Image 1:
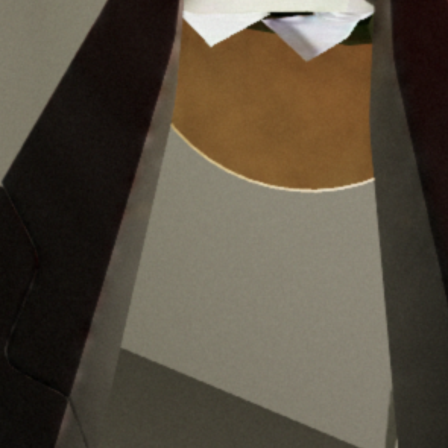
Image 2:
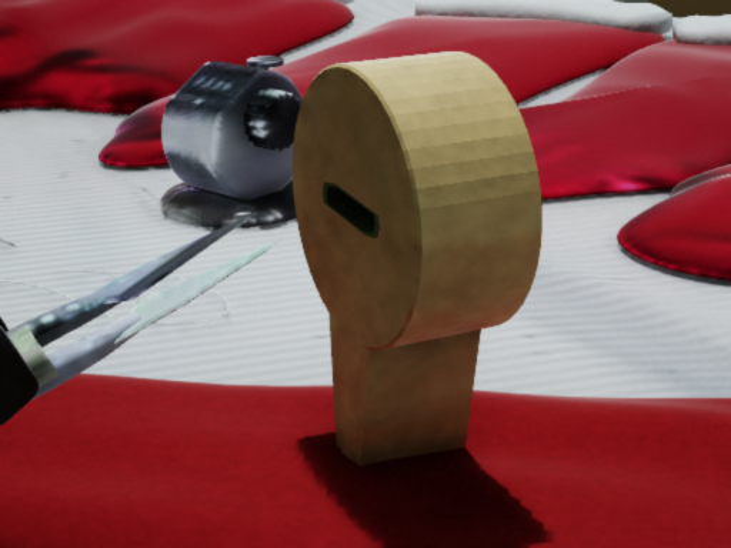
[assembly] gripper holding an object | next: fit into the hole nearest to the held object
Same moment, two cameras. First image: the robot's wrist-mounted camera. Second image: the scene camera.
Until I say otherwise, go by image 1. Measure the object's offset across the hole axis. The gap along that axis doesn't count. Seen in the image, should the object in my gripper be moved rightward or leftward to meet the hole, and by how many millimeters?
Rightward, 7 mm

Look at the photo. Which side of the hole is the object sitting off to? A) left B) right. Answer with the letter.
A

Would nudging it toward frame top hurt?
No

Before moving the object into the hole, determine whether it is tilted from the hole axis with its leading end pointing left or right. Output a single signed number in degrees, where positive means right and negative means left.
-4

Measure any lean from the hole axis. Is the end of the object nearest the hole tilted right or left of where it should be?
left

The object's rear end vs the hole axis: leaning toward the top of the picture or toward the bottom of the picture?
up

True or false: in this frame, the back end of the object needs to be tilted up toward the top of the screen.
False
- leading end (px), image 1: (259, 54)
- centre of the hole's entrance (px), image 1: (308, 20)
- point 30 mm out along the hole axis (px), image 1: (309, 61)
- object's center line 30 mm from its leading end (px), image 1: (268, 14)
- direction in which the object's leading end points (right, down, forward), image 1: [-0.02, 0.23, 0.97]
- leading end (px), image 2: (271, 224)
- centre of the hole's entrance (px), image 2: (349, 208)
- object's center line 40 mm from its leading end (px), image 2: (81, 330)
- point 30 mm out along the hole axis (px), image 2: (207, 231)
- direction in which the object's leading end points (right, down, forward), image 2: [0.84, -0.49, 0.23]
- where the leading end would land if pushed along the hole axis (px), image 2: (366, 209)
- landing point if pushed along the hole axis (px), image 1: (263, 27)
